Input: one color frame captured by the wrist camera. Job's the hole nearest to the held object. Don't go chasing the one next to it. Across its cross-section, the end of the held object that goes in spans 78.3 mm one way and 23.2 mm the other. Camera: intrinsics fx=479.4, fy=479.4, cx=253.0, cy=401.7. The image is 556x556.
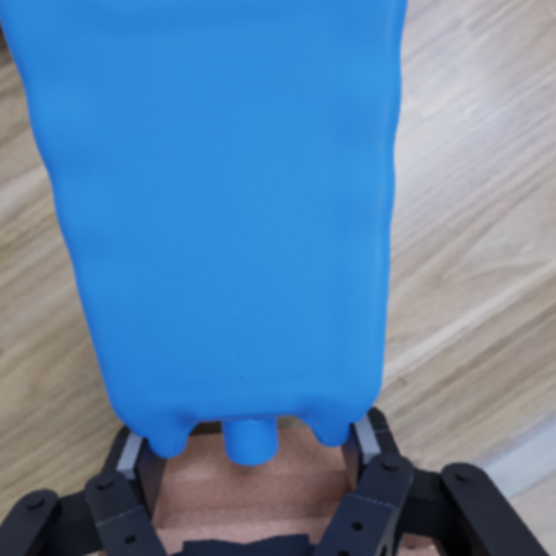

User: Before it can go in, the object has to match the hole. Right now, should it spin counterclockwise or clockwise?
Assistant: counterclockwise
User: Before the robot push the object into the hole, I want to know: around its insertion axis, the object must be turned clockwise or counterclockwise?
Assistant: Counterclockwise
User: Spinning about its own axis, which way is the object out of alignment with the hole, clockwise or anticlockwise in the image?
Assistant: It's out clockwise.
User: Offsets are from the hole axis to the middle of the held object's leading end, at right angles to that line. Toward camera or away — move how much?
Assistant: 1.8 mm toward the camera.
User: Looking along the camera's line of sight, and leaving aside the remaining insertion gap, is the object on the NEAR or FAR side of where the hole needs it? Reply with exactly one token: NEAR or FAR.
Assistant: FAR
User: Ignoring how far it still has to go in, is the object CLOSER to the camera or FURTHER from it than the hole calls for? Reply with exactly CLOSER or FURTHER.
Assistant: FURTHER
